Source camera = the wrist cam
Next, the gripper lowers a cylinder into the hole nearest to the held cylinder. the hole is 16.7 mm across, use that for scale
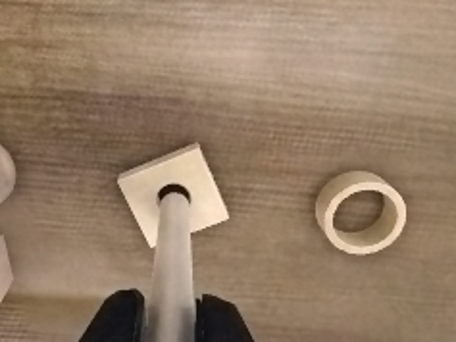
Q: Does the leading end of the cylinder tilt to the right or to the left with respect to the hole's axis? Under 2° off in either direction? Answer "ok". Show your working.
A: Leading end at (174, 206)
50 mm back along its center line: (174, 253)
If it were straight, that would be at (175, 262)
The difference has a component of 1.0 px to the left
At about 2.45 px/mm, that's 1.0 / 2.45 = 0.4 mm
Its rear end leans asin(0.4 / 50) = 0° that way
Final answer: ok
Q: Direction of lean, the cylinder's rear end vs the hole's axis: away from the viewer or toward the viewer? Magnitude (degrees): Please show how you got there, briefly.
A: If it were straight, the cylinder would be seen about 27° from end-on
It's seen about 22° from end-on
Its rear end leans 27 - 22 = 5° toward the viewer, so its leading end points away from the viewer
Final answer: toward, 5°
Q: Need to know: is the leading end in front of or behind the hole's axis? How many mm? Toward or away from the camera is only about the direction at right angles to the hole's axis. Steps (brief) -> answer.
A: Leading end at (174, 206), hole at (173, 199)
Gap along the axis ≈ 0.8 mm
Pushed straight in, it lands at (174, 205)
Its miss has a component of 6.1 px away from the viewer
Scale that way ≈ 1.75 px/mm
Offset = 6.1 / 1.75 = 3.5 mm
Final answer: behind, 3.5 mm
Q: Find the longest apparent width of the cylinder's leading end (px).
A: 29 px
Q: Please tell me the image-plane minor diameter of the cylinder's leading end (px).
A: 27 px
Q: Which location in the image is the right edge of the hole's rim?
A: (190, 199)
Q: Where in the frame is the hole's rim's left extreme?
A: (156, 199)
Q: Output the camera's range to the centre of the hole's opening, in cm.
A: 23.3 cm
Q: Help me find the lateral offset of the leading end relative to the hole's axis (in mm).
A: 3.5 mm
